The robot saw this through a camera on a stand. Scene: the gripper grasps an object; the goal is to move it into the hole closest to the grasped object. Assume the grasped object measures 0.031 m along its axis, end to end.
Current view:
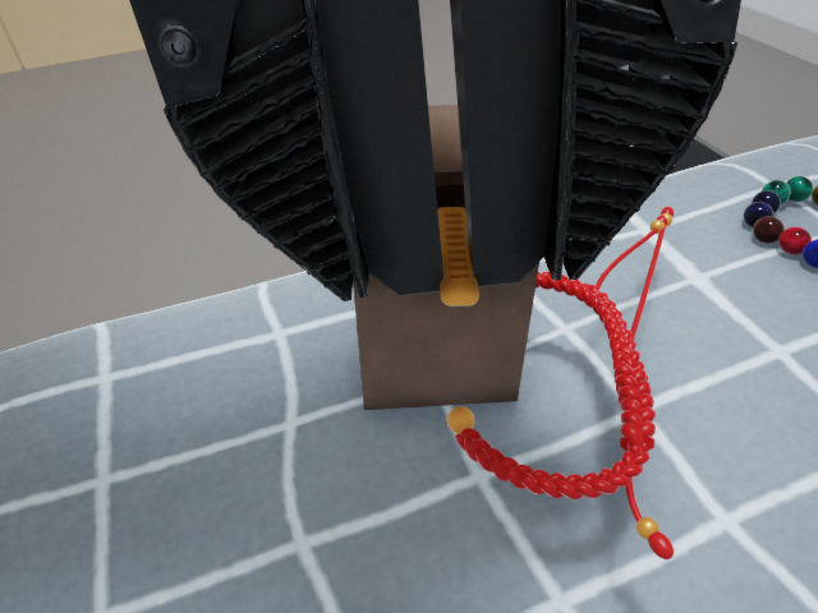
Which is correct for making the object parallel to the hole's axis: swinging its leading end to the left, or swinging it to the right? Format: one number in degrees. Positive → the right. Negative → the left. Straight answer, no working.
-3
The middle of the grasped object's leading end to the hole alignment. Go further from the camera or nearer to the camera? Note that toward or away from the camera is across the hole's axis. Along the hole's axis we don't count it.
Nearer
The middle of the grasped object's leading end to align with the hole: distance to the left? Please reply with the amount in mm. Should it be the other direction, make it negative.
0
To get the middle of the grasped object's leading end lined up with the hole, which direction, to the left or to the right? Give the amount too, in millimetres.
0 mm
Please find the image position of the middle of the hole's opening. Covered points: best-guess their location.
[449, 195]
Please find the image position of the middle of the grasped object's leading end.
[451, 211]
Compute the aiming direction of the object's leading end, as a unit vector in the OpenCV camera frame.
[-0.01, -0.66, 0.75]
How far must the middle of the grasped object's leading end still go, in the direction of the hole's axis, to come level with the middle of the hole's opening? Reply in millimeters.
3 mm
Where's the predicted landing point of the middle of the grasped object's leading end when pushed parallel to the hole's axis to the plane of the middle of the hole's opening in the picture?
[449, 204]
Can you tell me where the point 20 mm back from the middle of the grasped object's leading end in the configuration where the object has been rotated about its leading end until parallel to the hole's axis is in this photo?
[462, 266]
